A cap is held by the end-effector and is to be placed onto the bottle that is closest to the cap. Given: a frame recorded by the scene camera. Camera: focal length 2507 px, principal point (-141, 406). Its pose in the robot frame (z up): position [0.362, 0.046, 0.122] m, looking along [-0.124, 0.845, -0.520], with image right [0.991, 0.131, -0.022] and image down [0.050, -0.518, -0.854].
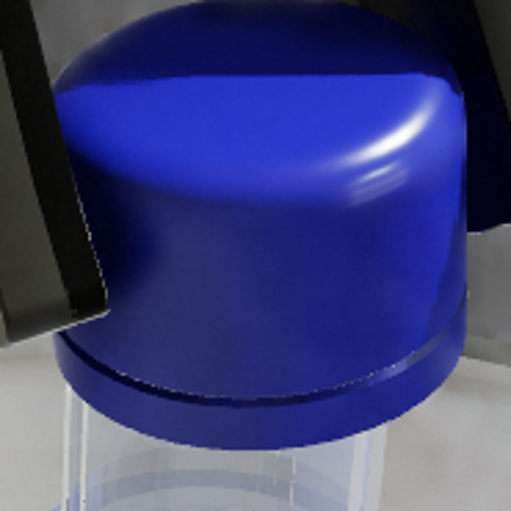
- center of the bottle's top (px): (227, 366)
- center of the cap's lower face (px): (257, 327)
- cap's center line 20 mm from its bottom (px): (248, 101)
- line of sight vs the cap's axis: 56°
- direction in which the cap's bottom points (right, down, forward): [0.12, 0.81, 0.58]
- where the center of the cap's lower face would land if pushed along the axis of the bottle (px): (254, 358)
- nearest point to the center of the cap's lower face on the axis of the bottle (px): (228, 336)

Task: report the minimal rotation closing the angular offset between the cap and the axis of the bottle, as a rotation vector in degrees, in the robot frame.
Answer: [-5, 5, 0]

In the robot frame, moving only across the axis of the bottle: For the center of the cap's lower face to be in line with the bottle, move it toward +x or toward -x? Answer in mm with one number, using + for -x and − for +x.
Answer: 2.1

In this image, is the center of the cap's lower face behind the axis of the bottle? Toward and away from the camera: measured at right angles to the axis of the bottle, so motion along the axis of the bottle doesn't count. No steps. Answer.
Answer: yes

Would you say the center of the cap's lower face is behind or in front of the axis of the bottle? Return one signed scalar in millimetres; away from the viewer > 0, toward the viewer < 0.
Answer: 1.5

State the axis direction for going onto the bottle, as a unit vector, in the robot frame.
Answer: [0.00, 0.00, -1.00]

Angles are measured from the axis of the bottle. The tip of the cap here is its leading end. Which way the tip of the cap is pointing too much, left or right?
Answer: It points too much to the right.

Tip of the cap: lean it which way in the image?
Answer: Left

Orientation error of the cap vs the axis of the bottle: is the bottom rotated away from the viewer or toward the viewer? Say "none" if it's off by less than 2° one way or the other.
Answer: away

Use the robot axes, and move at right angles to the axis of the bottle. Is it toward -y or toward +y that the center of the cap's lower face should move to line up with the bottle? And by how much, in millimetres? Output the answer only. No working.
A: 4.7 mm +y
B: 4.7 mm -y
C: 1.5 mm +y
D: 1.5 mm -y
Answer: D

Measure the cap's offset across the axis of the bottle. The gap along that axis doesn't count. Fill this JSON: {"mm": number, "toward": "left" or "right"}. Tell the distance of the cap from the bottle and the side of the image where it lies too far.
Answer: {"mm": 2.1, "toward": "right"}

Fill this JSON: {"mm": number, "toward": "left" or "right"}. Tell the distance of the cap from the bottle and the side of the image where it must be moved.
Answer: {"mm": 2.1, "toward": "left"}
